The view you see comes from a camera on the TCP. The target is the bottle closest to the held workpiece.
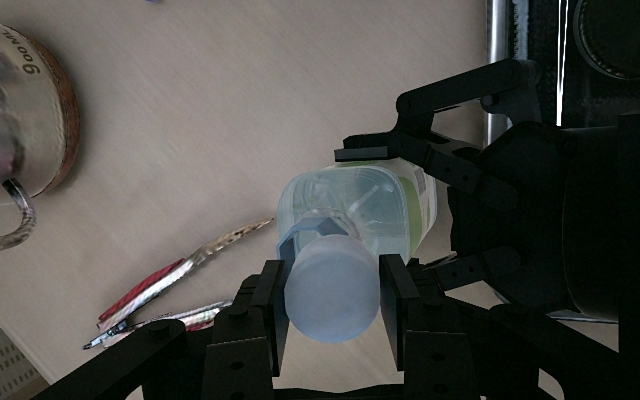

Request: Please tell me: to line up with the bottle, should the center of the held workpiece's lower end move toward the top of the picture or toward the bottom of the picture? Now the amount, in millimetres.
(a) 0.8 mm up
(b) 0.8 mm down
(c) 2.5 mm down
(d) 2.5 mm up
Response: d
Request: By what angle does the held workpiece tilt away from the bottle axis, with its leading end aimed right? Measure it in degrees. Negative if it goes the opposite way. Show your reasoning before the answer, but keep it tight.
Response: Leading end at (335, 276)
20 mm back along its center line: (337, 299)
If it were straight, that would be at (319, 298)
The difference has a component of 17.1 px right
At about 3.01 px/mm, that's 17.1 / 3.01 = 5.7 mm
Its rear end leans asin(5.7 / 20) = 17° that way, so its leading end points left
Answer: -17
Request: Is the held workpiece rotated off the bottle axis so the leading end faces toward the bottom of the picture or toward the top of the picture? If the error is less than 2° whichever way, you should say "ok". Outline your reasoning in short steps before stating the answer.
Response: Leading end at (335, 276)
20 mm back along its center line: (337, 299)
If it were straight, that would be at (319, 298)
The difference has a component of 0.3 px toward the bottom of the picture
At about 2.91 px/mm, that's 0.3 / 2.91 = 0.1 mm
Its rear end leans asin(0.1 / 20) = 0° that way
Answer: ok
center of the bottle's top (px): (307, 258)
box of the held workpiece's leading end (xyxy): [291, 234, 379, 316]
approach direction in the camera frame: [0.29, -0.19, 0.94]
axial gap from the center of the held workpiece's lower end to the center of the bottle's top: 8.6 mm
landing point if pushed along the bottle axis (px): (341, 268)
